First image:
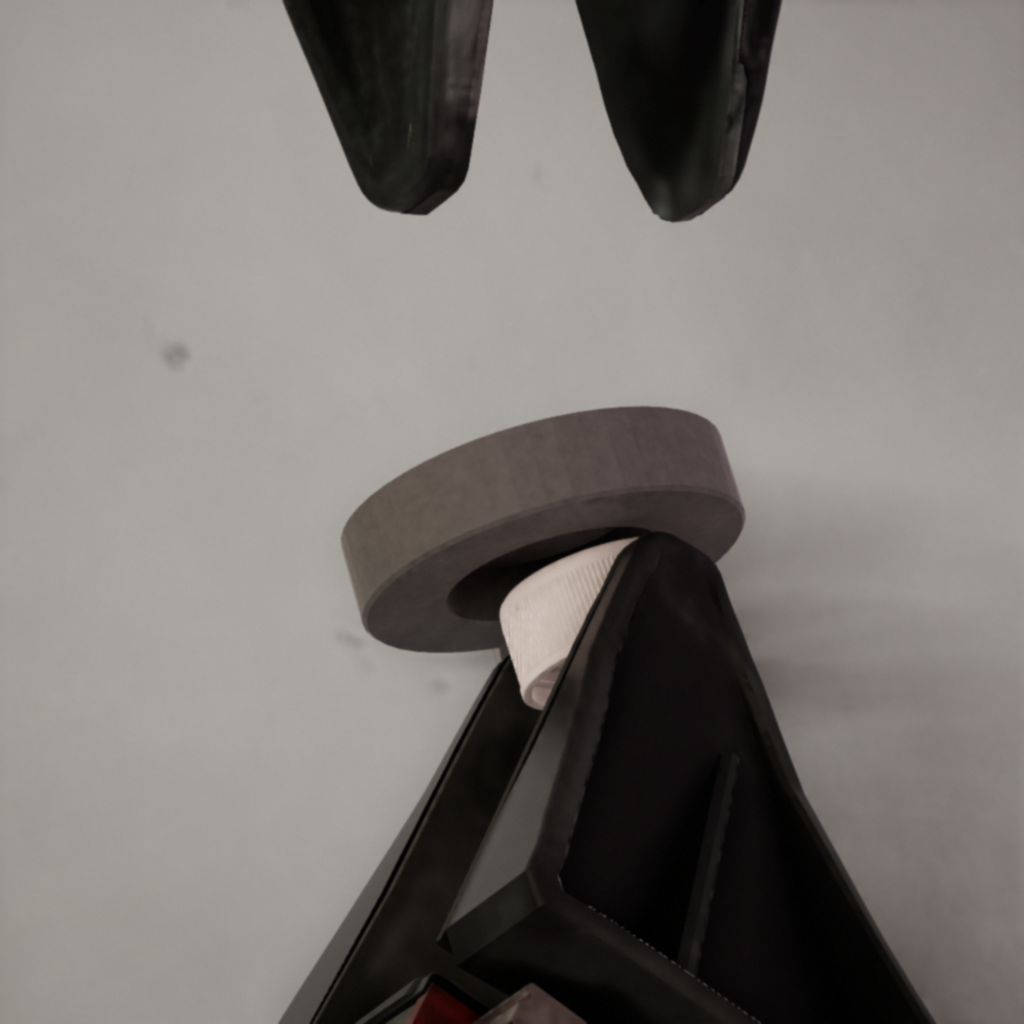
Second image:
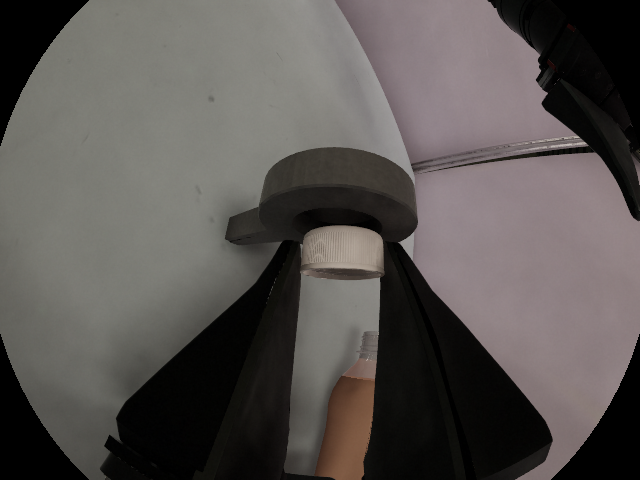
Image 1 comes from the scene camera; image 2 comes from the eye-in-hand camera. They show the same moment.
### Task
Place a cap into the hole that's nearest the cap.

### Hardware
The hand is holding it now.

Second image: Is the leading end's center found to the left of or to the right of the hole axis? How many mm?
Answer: right, 2.5 mm

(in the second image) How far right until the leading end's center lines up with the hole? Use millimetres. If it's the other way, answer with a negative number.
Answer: -2.5

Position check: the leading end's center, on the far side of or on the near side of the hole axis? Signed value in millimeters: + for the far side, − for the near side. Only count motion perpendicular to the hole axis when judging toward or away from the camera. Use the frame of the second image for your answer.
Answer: 4.4

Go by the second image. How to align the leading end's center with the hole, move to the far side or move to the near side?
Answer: near side

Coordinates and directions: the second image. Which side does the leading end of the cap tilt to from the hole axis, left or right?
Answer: left

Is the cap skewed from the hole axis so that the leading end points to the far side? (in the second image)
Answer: no

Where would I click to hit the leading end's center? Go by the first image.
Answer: (593, 577)

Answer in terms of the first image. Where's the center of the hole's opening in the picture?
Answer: (555, 574)

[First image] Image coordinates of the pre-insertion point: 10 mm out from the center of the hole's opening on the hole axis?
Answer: (574, 638)

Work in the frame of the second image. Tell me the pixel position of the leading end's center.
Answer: (343, 237)

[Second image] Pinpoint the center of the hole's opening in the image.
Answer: (337, 228)

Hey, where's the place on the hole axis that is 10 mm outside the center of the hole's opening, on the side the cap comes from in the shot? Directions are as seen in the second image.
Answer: (335, 255)

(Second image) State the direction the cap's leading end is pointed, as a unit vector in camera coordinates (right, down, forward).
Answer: [0.06, -0.96, 0.28]

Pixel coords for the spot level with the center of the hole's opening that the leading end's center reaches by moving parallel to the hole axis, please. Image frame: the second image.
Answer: (343, 232)

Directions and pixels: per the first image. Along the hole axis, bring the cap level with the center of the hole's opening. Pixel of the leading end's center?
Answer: (590, 566)
